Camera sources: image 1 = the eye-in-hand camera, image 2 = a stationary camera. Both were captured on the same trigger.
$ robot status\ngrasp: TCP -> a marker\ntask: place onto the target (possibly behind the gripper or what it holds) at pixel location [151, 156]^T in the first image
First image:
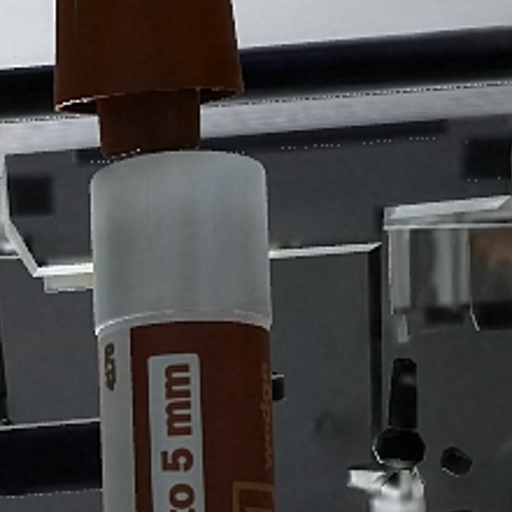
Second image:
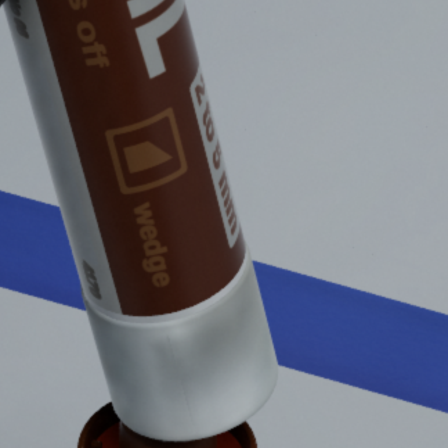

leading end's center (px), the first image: (177, 176)
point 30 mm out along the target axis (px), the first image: (168, 450)
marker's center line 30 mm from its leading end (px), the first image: (187, 466)
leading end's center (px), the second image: (195, 386)
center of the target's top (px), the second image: (168, 411)
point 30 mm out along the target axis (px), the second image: (173, 192)
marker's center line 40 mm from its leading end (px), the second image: (115, 82)
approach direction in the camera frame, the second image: [-0.07, 0.74, 0.67]
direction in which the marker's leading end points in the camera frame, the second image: [0.16, 0.76, 0.63]
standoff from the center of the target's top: 2.1 mm
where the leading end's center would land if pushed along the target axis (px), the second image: (195, 400)
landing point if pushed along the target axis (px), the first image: (175, 155)
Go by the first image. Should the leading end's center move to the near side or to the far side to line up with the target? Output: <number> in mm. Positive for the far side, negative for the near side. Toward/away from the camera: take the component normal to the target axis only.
-2.2
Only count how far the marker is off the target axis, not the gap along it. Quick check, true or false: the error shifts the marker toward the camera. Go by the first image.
False
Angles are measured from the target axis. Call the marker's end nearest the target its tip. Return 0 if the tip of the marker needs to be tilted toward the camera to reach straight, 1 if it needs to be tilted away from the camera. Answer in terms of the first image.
0
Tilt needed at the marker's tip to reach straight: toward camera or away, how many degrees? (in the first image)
Toward, 13°
